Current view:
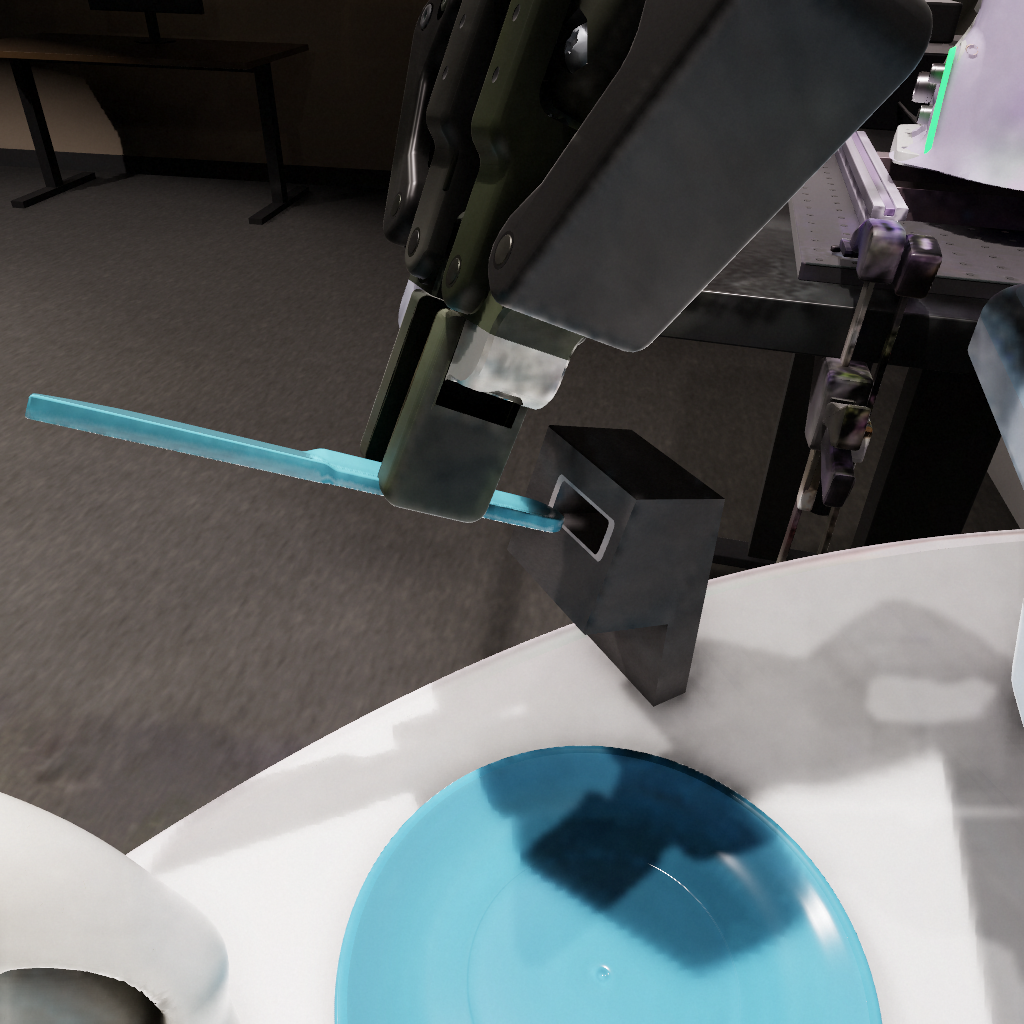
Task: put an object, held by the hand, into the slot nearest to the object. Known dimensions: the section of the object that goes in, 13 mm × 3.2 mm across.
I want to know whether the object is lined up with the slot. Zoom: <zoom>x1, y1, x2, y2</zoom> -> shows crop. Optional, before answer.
<zoom>450, 420, 630, 600</zoom>
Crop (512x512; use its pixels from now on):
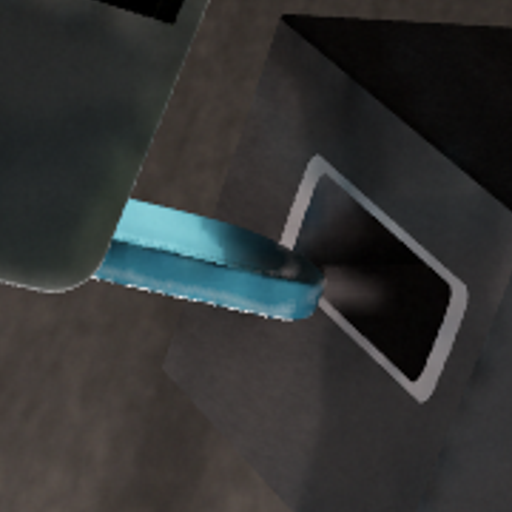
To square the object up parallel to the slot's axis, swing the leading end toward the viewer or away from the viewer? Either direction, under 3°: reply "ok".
away
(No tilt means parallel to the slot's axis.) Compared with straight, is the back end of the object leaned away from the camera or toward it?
Away from the camera
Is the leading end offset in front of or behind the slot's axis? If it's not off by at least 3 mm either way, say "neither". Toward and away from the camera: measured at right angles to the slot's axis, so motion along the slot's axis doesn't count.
neither
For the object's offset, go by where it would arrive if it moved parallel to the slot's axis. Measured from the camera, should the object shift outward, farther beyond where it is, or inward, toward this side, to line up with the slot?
Inward
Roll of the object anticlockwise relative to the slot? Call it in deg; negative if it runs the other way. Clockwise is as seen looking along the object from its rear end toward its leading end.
7
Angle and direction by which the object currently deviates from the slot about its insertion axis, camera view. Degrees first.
7° counterclockwise
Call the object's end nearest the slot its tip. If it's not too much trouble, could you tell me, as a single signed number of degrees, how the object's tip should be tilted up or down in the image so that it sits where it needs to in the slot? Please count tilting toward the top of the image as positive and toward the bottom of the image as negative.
+12°
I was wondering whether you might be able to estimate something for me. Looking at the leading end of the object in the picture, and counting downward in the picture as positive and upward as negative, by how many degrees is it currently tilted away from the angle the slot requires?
+12°
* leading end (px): x=310, y=282
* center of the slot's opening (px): x=367, y=275
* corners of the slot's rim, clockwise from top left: x=320, y=168, x=456, y=289, x=416, y=388, x=287, y=263
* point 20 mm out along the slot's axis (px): x=159, y=280
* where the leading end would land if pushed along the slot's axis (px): x=355, y=281
